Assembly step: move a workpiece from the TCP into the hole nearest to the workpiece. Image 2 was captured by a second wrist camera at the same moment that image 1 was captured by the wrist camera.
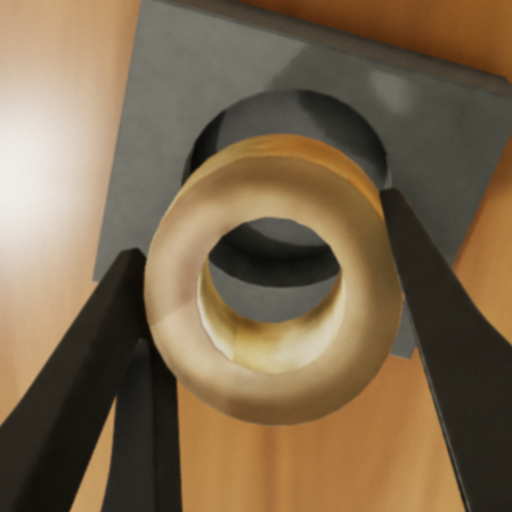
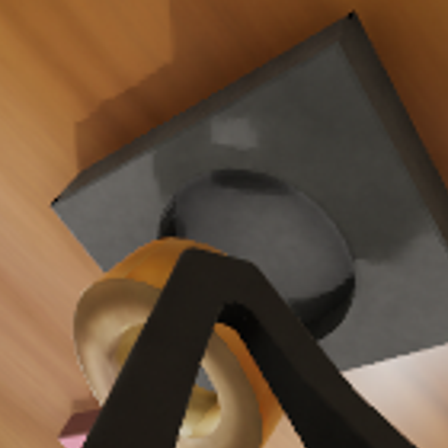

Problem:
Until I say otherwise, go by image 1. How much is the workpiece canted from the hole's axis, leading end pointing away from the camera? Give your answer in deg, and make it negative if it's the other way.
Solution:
11
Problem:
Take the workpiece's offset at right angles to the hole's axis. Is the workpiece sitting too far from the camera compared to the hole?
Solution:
No
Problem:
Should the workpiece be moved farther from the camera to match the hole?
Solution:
Yes
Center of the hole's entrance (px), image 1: (284, 195)
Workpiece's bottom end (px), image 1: (273, 257)
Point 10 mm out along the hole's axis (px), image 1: (281, 217)
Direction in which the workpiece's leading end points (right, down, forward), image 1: [0.08, -0.20, 0.98]
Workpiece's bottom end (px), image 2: (204, 340)
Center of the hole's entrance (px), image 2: (253, 268)
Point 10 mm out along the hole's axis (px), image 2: (241, 293)
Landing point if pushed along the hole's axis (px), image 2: (244, 261)
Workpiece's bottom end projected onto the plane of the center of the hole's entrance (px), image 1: (283, 184)
